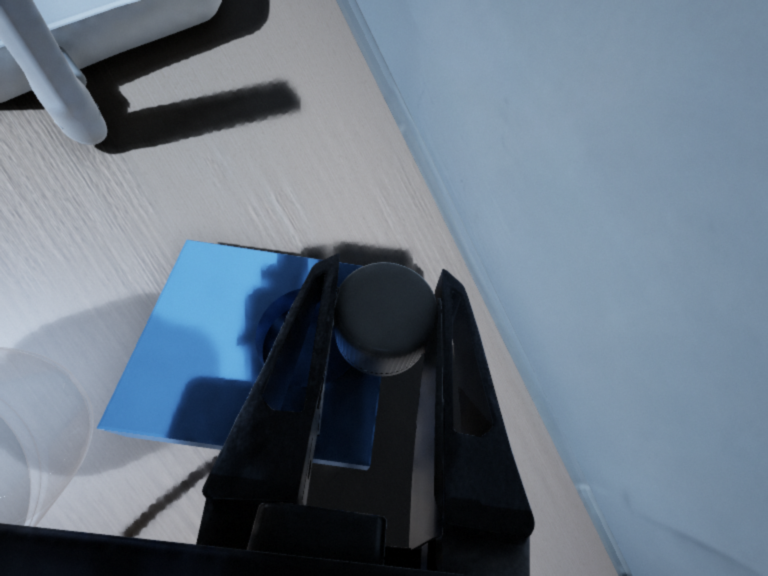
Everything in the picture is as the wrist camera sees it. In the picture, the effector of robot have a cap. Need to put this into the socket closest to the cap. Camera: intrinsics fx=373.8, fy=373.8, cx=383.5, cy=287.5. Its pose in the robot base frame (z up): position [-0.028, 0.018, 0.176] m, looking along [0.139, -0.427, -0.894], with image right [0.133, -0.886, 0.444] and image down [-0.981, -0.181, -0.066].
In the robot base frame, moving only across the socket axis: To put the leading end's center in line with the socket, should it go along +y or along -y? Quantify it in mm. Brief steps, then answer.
Move right ≈ -22.8 mm, along [0.14, -0.93, 0.35]
Move to the far side ≈ 0.1 mm, along [0.92, -0.01, -0.40]
y: -22.8 × -0.93 + 0.1 × -0.01 = 21.2 mm
Answer: 21.2 mm +y
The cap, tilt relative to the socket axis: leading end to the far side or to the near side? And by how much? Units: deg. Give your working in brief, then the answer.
If it were straight, the cap would be seen about 23° from end-on
It's seen about 22° from end-on
Its tail end leans 23 - 22 = 1° to the near side, so its leading end points to the far side
Answer: 1° to the far side
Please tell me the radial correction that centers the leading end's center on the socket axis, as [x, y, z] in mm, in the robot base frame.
[-3.1, 21.1, -8.1]
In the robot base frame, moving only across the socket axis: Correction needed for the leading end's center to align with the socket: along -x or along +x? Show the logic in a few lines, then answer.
Move right ≈ -22.8 mm, along [0.14, -0.93, 0.35]
Move to the far side ≈ 0.1 mm, along [0.92, -0.01, -0.40]
x: -22.8 × 0.14 + 0.1 × 0.92 = -3.1 mm
Answer: -x
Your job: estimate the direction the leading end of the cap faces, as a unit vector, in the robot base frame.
[-0.36, -0.39, -0.85]
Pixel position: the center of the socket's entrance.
[310, 333]
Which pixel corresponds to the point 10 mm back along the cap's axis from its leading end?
[384, 318]
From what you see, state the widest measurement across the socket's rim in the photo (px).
109
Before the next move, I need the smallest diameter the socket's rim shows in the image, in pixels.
98
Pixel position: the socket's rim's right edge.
[363, 333]
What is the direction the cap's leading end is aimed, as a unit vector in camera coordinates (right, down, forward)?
[-0.08, 0.48, 0.88]
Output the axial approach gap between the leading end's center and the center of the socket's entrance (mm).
2.2
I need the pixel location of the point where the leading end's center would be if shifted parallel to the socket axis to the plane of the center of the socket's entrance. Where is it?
[381, 333]
